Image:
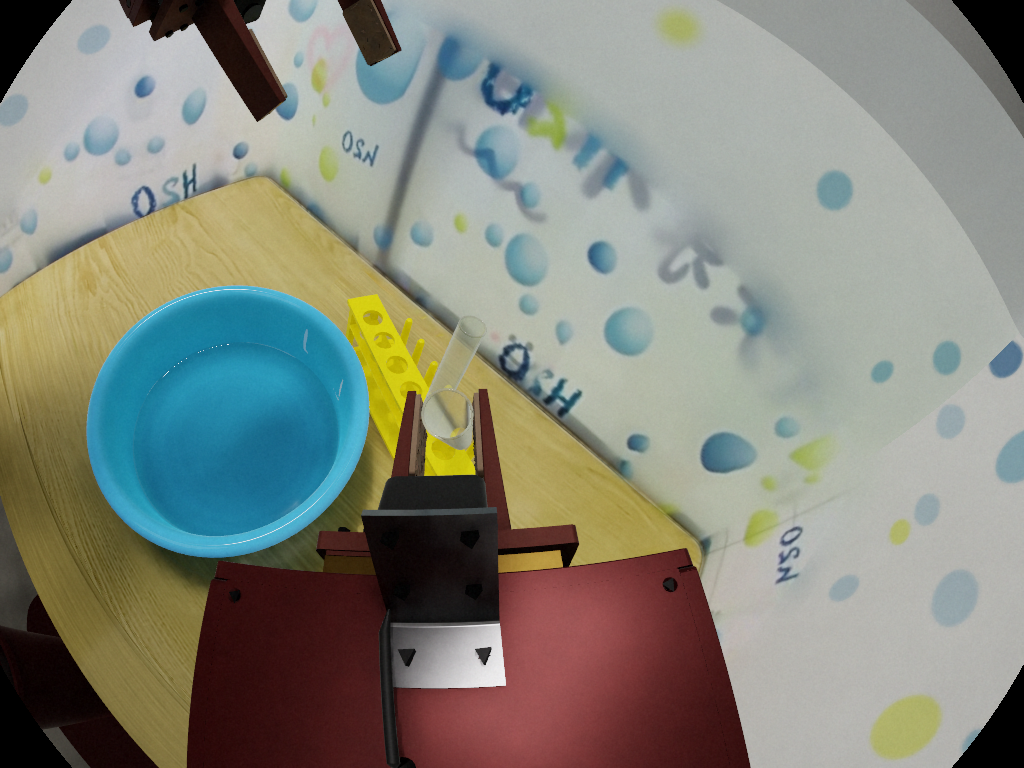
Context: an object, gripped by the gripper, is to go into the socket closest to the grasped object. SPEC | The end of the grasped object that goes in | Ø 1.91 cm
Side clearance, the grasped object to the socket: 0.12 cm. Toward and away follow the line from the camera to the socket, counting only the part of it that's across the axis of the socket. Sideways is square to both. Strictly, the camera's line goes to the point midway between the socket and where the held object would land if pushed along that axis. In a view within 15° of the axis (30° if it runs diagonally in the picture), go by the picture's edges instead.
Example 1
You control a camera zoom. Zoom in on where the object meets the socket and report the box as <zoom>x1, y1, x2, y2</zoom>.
<zoom>400, 390, 510, 500</zoom>
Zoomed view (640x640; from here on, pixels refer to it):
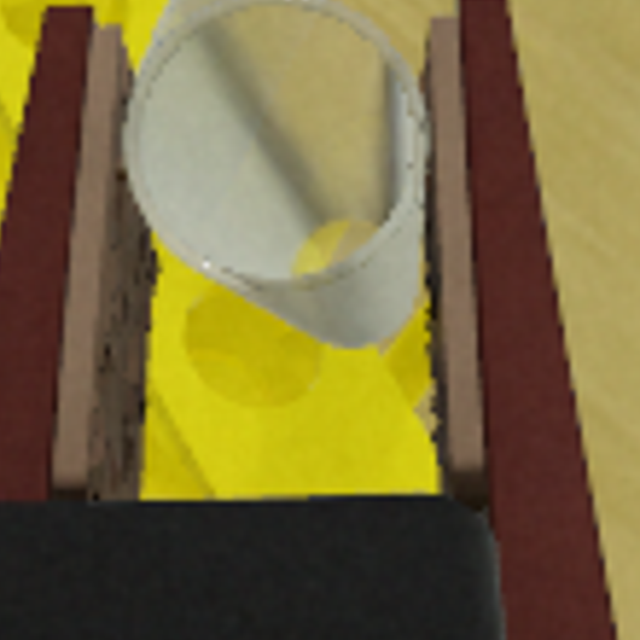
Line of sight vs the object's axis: 2.9°
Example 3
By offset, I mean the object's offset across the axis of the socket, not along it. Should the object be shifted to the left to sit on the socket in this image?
Yes
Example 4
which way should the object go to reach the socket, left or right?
left
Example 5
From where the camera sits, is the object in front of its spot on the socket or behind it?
behind
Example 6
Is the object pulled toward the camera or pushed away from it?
pushed
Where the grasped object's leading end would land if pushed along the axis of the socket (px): (333, 313)
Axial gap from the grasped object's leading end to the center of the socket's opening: 0.96 cm
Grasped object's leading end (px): (351, 284)
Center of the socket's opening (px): (253, 343)
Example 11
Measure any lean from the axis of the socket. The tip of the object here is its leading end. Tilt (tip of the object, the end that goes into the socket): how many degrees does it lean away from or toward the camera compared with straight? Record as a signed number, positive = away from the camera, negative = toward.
32.0°
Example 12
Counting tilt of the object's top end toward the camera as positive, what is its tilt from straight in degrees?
32.0°
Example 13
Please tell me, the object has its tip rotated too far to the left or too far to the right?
Too far to the right.
